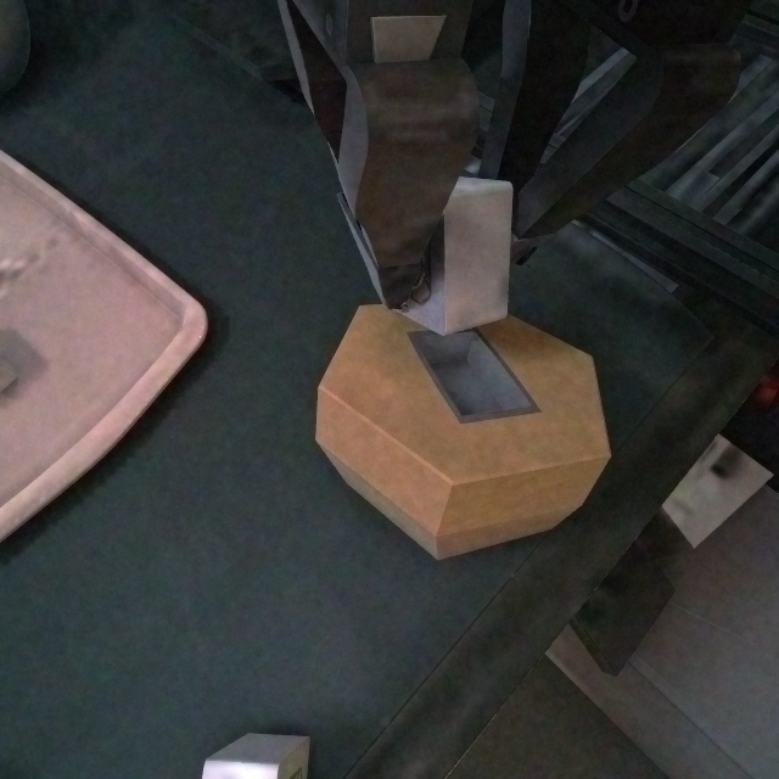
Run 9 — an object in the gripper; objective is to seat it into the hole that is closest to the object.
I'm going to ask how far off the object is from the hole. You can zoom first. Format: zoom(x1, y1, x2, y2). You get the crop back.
zoom(230, 170, 580, 520)
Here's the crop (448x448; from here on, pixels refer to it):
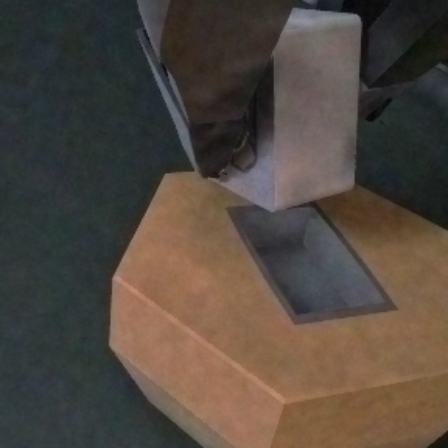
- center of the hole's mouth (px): [305, 254]
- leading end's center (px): [268, 180]
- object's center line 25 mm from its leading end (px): [266, 71]
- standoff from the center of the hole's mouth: 13.4 mm
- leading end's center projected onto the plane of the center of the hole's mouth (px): [258, 226]
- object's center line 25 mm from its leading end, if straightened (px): [290, 79]
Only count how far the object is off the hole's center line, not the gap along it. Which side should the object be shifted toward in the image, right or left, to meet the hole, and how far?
Right, 12.9 mm
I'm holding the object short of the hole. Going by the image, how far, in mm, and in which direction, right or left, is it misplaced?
12.9 mm, left
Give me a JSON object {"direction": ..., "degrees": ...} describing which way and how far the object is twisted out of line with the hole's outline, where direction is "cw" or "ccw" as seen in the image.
{"direction": "ccw", "degrees": 10}
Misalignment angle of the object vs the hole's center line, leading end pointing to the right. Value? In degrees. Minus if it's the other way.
13
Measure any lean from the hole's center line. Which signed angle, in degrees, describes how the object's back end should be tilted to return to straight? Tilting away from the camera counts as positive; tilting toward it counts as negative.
-9°
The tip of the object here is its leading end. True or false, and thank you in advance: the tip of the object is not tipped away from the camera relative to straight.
True
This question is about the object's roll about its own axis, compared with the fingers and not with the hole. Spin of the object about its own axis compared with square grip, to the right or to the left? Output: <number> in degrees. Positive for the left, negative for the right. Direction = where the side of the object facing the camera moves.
-7
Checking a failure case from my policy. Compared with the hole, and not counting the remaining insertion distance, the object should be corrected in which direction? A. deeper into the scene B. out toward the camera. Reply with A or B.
B
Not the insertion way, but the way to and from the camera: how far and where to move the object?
7.1 mm closer to the camera
